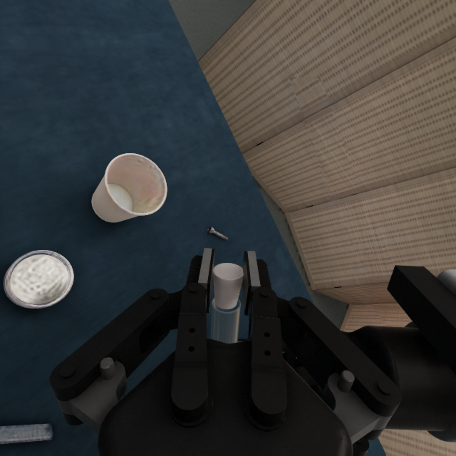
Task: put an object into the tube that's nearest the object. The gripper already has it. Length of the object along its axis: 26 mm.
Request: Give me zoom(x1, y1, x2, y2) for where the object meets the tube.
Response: zoom(170, 250, 270, 350)
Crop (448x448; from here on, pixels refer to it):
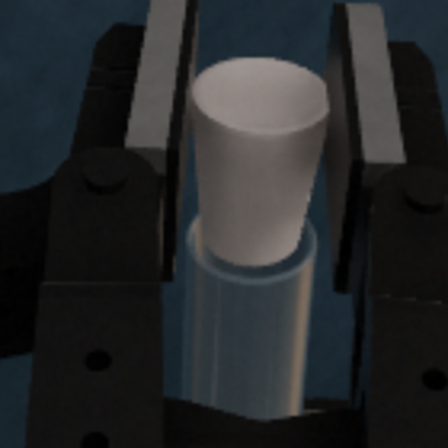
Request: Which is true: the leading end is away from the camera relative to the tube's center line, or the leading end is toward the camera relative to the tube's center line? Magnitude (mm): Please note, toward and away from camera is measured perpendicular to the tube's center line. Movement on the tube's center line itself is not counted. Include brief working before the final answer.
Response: Leading end at [250, 236], tube at [251, 235]
Gap along the axis ≈ 5.2 mm
Pushed straight in, it lands at [248, 263]
Its miss has a component of 27.6 px toward the camera
Scale that way ≈ 4.21 px/mm
Offset = 27.6 / 4.21 = 6.6 mm
=> toward, 6.6 mm
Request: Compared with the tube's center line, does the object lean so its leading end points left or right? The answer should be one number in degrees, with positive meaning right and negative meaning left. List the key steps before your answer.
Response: Leading end at [250, 236]
20 mm back along its center line: [259, 127]
If it were straight, that would be at [256, 128]
The difference has a component of 2.9 px right
At about 6.76 px/mm, that's 2.9 / 6.76 = 0.4 mm
Its back end leans asin(0.4 / 20) = 1° that way, so its leading end points left
=> -1
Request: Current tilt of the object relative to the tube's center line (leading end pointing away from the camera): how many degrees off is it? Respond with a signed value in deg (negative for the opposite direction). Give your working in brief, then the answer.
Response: If it were straight, the object would be seen about 50° from end-on
It's seen about 52° from end-on
Its back end leans 52 - 50 = 2° away from the camera, so its leading end points toward the camera
=> -2
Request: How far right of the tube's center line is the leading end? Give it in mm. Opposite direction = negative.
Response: -0.3
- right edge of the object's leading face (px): [299, 240]
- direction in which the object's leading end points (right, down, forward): [-0.07, 0.91, 0.41]
